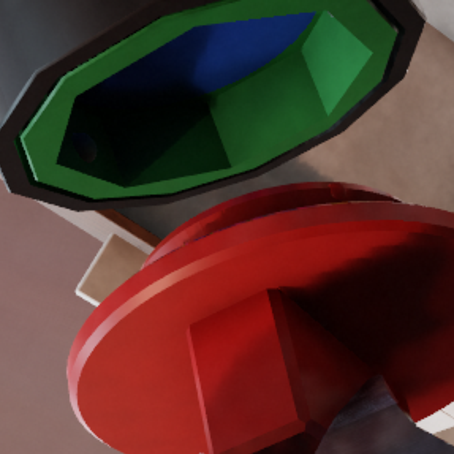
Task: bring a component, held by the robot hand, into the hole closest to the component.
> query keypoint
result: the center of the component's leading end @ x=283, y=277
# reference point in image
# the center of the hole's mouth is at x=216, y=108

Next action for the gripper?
Swing the component's tail end 5° right and 18° away from the camera, pivoting on its leading end. Then slide it straight in.
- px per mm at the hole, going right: 7.3
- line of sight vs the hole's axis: 65°
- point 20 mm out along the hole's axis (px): x=265, y=239
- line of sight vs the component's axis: 57°
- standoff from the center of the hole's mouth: 25.6 mm
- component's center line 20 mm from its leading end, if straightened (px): x=337, y=419
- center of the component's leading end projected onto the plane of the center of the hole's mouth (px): x=219, y=108
